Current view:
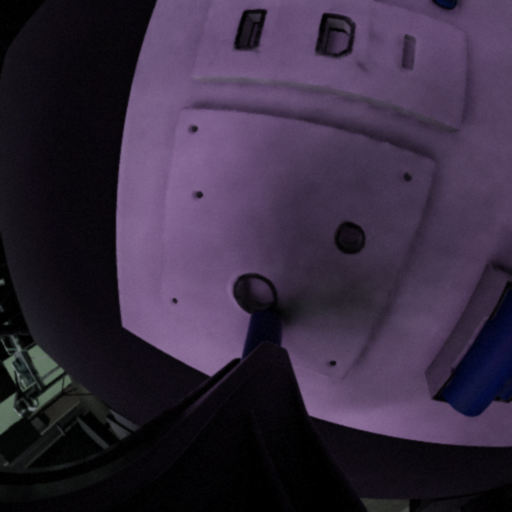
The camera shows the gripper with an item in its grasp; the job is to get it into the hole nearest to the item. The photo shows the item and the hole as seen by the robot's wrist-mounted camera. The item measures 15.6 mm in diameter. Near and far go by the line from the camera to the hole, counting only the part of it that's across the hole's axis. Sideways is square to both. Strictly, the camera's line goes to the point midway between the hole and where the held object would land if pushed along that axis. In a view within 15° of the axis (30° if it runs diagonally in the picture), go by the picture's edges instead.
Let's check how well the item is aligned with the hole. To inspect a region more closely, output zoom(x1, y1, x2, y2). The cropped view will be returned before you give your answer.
zoom(210, 260, 330, 380)
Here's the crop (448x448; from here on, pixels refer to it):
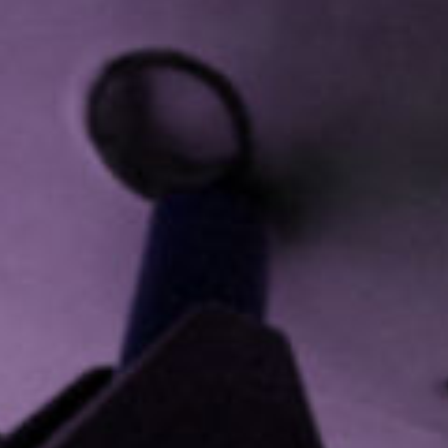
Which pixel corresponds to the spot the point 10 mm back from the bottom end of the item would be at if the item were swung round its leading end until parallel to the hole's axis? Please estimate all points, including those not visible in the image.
(184, 272)
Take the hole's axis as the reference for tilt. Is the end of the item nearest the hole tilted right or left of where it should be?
left
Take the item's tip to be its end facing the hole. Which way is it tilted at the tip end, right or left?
left
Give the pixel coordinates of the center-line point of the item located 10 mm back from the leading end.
(202, 288)
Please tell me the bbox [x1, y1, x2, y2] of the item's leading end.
[149, 182, 274, 270]
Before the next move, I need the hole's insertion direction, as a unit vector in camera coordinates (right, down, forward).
[0.34, -0.30, 0.89]
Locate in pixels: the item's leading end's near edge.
(242, 189)
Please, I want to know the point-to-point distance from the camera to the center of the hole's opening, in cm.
11.6 cm
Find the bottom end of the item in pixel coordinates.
(211, 228)
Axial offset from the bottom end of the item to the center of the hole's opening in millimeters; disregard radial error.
2.7 mm
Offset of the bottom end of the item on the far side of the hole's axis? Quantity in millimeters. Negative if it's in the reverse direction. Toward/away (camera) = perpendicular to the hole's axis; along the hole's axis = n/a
6.7
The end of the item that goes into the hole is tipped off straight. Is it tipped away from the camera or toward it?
toward
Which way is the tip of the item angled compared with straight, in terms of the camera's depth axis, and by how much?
Toward the camera, 4°
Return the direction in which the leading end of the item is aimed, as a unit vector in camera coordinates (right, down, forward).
[0.13, -0.50, 0.86]
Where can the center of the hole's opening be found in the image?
(168, 131)
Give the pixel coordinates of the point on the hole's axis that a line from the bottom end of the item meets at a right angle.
(161, 140)
